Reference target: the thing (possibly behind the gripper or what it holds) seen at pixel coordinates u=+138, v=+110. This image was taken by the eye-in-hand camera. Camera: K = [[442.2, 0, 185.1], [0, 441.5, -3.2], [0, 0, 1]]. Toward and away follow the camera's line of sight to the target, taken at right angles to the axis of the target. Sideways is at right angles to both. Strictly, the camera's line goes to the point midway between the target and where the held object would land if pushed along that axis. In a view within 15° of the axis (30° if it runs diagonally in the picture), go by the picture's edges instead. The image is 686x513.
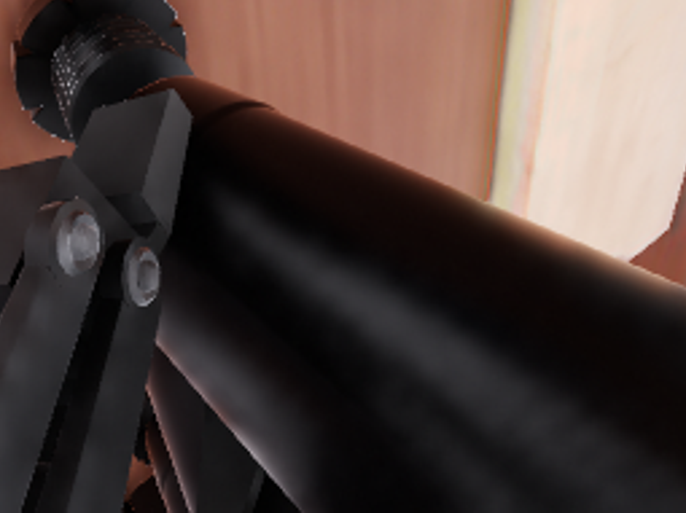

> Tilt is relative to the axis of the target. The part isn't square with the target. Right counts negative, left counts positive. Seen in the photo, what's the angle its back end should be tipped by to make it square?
16°
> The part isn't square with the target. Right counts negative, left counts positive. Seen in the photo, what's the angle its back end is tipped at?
-16°
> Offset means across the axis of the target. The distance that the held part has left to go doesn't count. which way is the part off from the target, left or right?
left
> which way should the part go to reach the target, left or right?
right
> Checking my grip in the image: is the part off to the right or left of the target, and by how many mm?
Left, 2.9 mm
